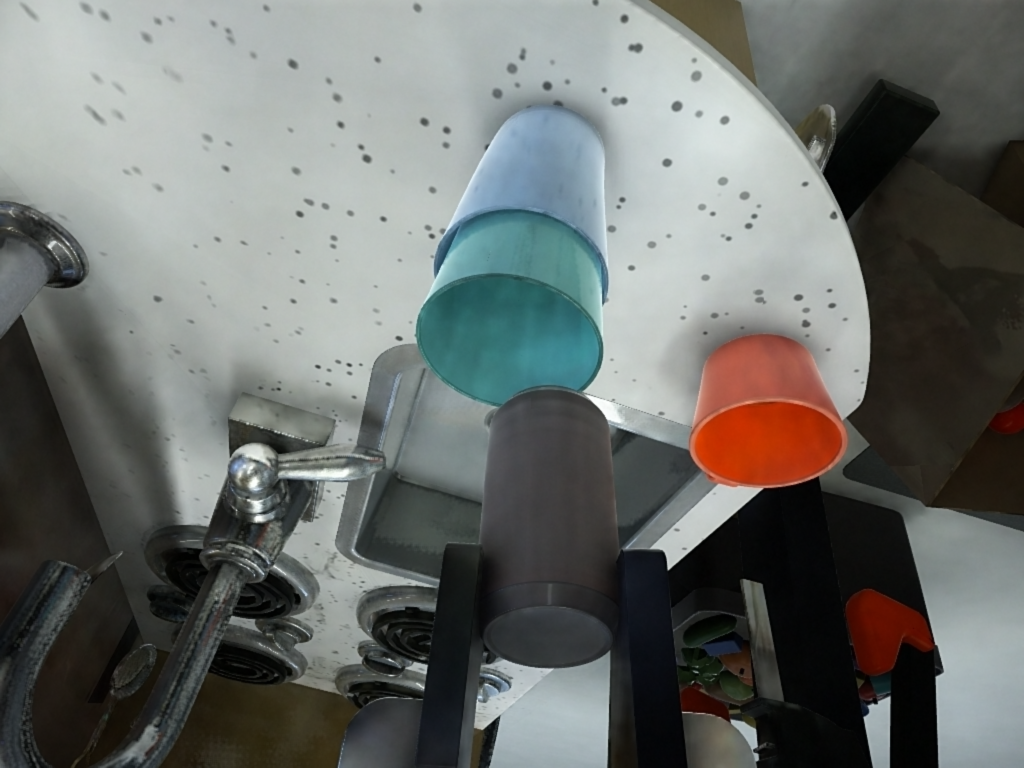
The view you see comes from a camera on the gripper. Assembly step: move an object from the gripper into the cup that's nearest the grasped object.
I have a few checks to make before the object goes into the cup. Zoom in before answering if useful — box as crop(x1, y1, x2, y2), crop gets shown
crop(190, 170, 740, 720)
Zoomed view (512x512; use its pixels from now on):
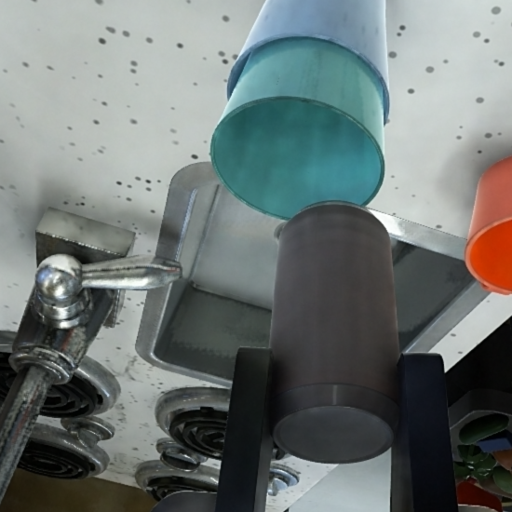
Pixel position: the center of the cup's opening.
(296, 165)
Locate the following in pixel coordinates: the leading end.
(334, 234)
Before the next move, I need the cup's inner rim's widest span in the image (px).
168
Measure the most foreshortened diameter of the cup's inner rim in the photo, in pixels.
114
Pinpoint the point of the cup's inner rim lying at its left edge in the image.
(214, 150)
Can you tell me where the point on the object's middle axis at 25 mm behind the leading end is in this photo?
(333, 314)
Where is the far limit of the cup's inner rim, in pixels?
(289, 217)
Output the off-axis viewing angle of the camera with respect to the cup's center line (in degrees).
47
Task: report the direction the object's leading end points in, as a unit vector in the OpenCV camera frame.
[0.04, -0.69, 0.73]
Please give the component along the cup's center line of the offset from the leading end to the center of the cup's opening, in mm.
20.0
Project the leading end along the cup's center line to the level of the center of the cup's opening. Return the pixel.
(342, 176)
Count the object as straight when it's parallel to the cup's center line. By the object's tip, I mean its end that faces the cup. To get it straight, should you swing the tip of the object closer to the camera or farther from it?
closer
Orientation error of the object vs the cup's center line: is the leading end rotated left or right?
Left
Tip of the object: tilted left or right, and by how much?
Left by 5°
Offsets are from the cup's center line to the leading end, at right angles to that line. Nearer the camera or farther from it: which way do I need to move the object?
Nearer the camera.
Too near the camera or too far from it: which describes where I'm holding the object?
Too far from it.
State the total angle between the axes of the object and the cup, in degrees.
8
